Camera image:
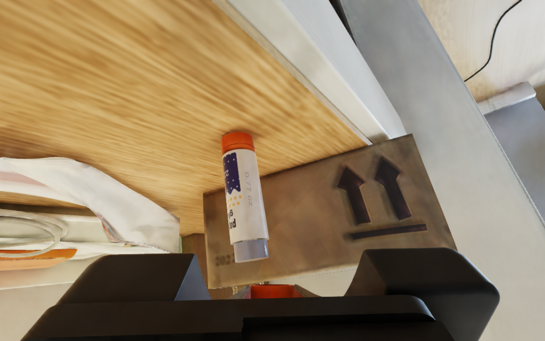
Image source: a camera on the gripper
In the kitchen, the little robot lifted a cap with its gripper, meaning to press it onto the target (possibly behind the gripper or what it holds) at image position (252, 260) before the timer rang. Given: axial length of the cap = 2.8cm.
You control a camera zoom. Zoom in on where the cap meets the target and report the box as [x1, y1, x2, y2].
[220, 220, 320, 320]
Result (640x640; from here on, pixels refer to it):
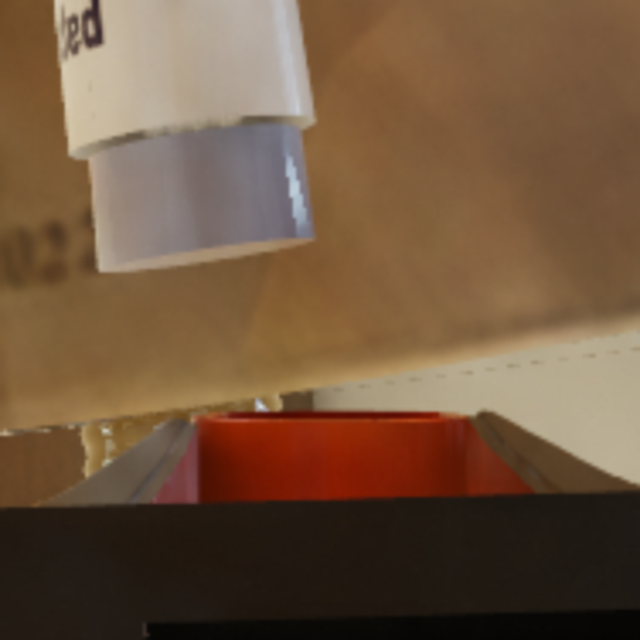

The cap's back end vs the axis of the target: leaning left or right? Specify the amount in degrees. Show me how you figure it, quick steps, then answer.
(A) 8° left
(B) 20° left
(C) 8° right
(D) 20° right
Leading end at (331, 415)
10 mm back along its center line: (331, 532)
If it were straight, that would be at (347, 531)
The difference has a component of 15.3 px left
At about 10.72 px/mm, that's 15.3 / 10.72 = 1.4 mm
Its back end leans asin(1.4 / 10) = 8° that way, so its leading end points right
=> A

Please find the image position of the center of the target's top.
(207, 255)

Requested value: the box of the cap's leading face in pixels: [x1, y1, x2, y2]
[191, 410, 471, 421]

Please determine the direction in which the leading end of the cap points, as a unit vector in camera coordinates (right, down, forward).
[0.00, -0.92, 0.38]

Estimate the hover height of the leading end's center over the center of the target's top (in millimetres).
16.2 mm

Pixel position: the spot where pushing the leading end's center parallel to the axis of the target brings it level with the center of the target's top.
(308, 238)
